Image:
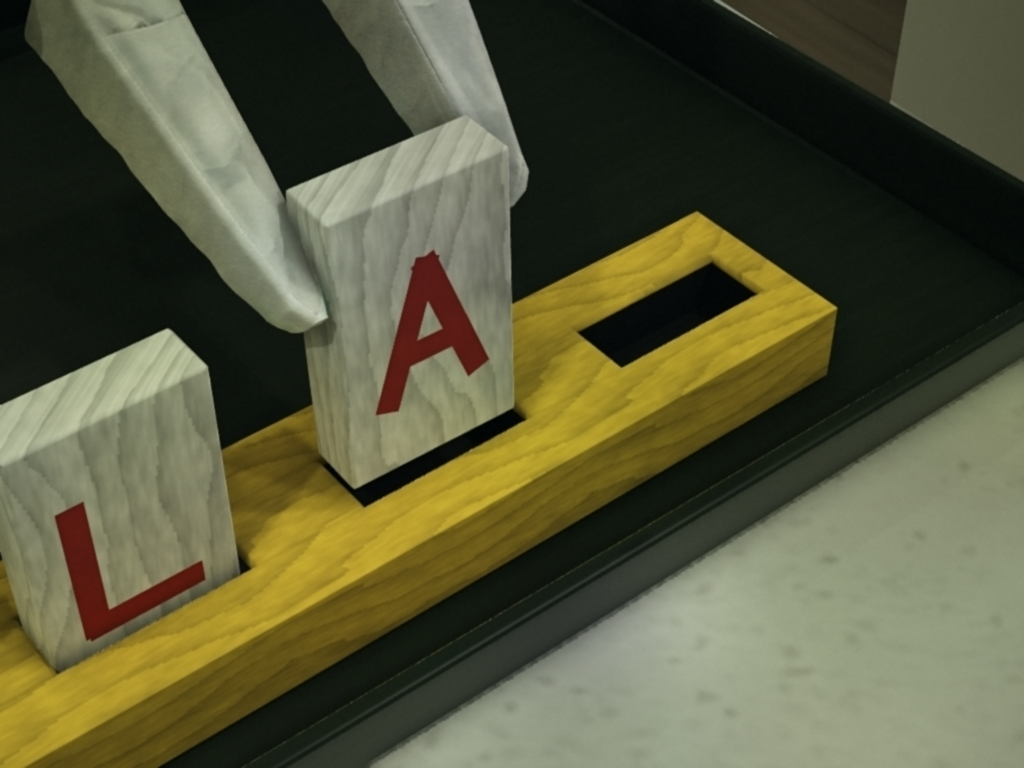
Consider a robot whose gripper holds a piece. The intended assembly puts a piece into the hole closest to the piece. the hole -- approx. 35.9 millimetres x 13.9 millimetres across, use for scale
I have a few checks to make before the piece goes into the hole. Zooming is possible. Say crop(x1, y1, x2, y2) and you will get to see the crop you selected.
crop(80, 0, 670, 590)
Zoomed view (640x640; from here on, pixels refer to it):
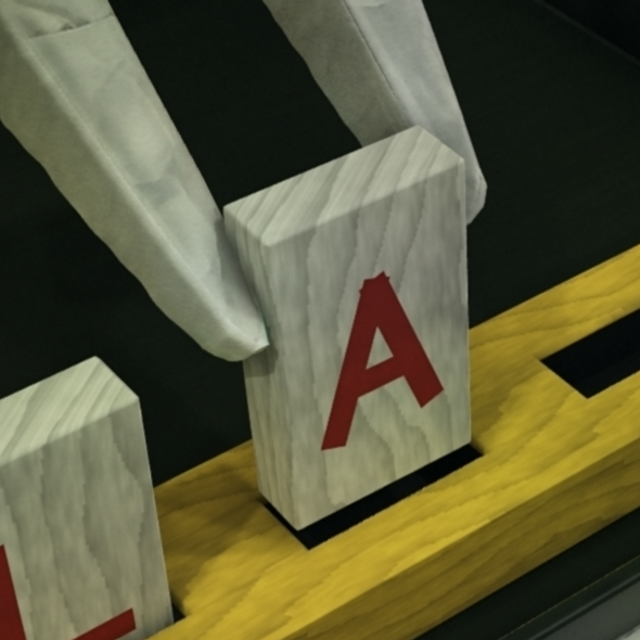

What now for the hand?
Move the piece 1.2 mm right and 2.7 mm away from the camera. Then push it straight in.

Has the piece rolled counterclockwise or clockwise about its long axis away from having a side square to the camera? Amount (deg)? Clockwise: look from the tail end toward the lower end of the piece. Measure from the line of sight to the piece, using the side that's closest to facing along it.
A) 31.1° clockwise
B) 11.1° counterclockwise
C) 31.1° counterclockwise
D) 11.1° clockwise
C
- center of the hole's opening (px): (374, 475)
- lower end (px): (366, 467)
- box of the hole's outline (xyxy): [257, 406, 488, 549]
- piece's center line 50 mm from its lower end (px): (347, 214)
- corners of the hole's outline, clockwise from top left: (257, 499), (435, 406), (488, 451), (307, 549)
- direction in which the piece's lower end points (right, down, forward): [0.02, 0.74, 0.67]
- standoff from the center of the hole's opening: 4.3 mm
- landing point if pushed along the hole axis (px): (367, 486)
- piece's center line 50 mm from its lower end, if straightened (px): (353, 214)
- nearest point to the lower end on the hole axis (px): (373, 455)
